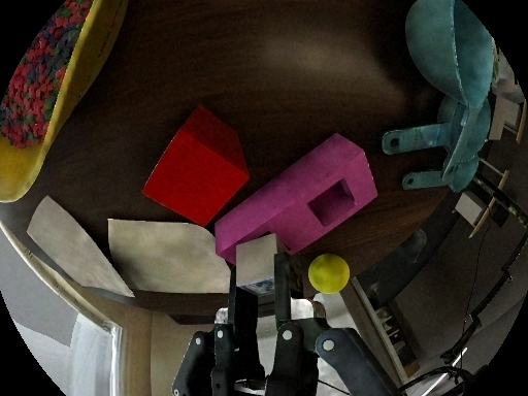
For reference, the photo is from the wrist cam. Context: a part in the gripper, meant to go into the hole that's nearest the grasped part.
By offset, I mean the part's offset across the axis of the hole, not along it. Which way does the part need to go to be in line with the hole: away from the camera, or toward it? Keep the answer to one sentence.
It needs to go away from the camera.

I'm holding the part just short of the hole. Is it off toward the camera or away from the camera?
It's off toward the camera.

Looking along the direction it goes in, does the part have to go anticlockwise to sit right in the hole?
Yes

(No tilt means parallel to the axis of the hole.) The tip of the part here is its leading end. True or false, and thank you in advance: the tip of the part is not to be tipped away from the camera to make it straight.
False

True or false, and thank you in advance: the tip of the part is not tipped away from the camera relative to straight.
True

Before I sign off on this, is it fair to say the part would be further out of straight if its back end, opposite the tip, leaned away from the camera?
Yes

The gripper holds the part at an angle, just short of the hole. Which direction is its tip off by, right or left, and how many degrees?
Right, 7.4 degrees

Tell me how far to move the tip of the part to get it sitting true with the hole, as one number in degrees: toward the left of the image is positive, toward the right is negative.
7.4°

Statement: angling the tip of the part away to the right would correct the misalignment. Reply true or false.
false
